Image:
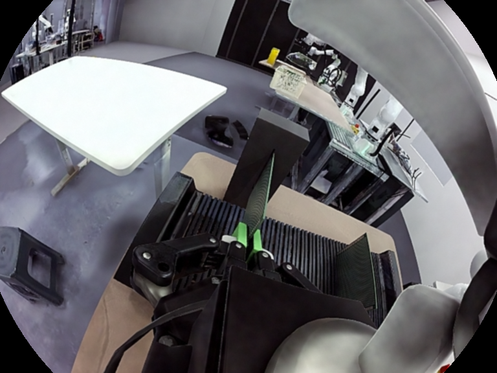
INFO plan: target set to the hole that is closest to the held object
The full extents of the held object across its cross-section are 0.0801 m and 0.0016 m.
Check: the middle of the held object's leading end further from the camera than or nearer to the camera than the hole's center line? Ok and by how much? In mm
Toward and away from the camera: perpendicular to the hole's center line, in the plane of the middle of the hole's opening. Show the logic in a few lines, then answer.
Leading end at (260, 176), hole at (262, 170)
Gap along the axis ≈ 11.4 mm
Pushed straight in, it lands at (262, 171)
Its miss has a component of 1.0 px further from the camera
Scale that way ≈ 0.55 px/mm
Offset = 1.0 / 0.55 = 1.8 mm
So: further, 1.8 mm
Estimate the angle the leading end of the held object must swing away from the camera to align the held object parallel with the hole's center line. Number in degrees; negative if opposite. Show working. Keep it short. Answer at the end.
If it were straight, the held object would be seen about 41° from end-on
It's seen about 31° from end-on
Its back end leans 41 - 31 = 10° nearer to the camera, so its leading end points further from the camera
So: -10
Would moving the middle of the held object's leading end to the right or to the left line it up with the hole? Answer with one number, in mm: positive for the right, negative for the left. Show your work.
Leading end at (260, 176), hole at (262, 170)
Gap along the axis ≈ 11.4 mm
Pushed straight in, it lands at (262, 171)
Its miss has a component of 0.0 px to the left
Scale that way ≈ 0.7 px/mm
Offset = 0.0 / 0.7 = 0.0 mm
So: 0.0
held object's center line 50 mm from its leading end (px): (255, 198)
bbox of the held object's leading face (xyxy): [249, 152, 274, 197]
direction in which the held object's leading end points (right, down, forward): [0.18, -0.55, 0.82]
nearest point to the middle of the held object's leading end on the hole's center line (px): (261, 175)
